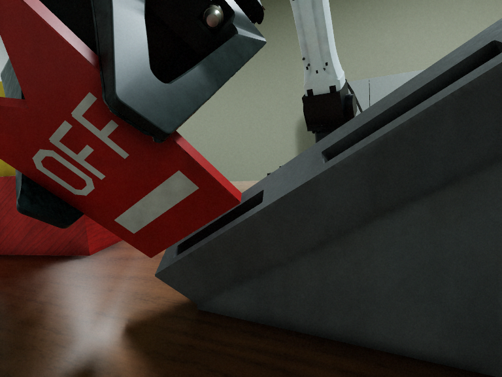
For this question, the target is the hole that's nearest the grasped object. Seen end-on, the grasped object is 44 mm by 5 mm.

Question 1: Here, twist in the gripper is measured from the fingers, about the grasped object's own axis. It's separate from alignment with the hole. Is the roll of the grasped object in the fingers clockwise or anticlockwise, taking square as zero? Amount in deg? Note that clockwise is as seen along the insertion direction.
anticlockwise, 1 deg
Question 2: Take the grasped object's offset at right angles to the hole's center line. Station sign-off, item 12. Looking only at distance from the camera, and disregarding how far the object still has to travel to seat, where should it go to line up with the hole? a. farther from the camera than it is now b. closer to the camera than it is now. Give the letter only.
a
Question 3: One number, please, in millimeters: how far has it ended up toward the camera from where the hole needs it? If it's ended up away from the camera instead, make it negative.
+2 mm
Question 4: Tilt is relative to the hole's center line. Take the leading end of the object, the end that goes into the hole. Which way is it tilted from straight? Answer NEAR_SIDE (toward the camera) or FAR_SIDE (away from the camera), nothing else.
FAR_SIDE
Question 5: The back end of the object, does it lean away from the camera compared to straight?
No
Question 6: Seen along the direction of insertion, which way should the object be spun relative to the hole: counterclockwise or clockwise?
It should be spun clockwise.
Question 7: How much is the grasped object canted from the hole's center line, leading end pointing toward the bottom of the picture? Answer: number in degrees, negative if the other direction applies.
0
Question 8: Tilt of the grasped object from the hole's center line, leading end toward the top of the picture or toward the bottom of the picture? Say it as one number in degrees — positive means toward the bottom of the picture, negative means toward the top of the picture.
0
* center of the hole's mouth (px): (214, 226)
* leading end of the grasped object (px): (193, 228)
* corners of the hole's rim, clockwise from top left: (177, 245), (263, 189), (262, 202), (172, 258)
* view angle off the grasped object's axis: 67 deg
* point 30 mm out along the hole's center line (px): (147, 171)
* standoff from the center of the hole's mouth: 6 mm
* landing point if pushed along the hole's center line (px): (206, 239)
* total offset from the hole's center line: 5 mm
